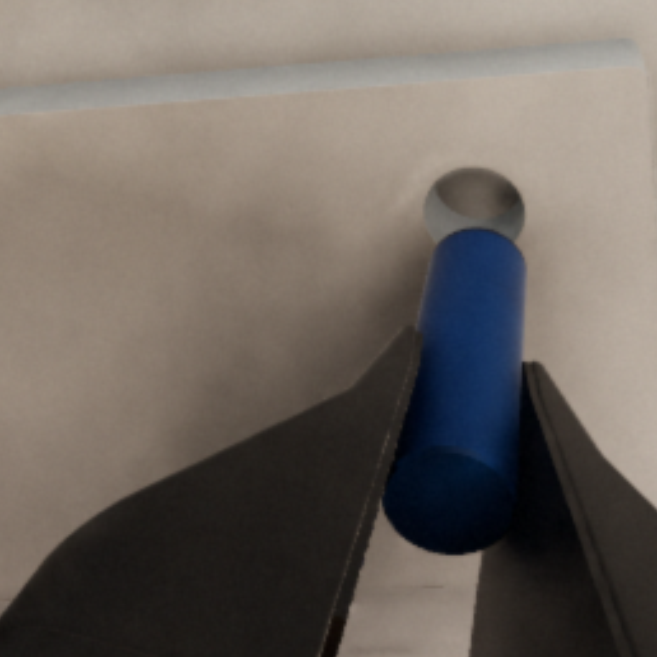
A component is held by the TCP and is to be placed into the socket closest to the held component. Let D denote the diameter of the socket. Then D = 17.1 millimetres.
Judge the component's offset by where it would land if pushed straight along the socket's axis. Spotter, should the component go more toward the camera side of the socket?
Yes
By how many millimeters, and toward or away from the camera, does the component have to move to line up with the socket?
3.7 mm toward the camera.
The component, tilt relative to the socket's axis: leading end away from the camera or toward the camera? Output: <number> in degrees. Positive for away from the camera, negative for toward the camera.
-1
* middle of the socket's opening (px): [473, 213]
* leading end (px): [477, 269]
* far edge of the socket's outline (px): [468, 258]
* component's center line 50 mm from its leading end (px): [448, 503]
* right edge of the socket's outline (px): [524, 220]
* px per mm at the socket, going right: 5.9
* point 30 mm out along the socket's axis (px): [460, 314]
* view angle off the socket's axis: 29°
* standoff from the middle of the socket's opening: 11.3 mm
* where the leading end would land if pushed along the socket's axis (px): [481, 234]
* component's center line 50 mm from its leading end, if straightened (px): [451, 499]
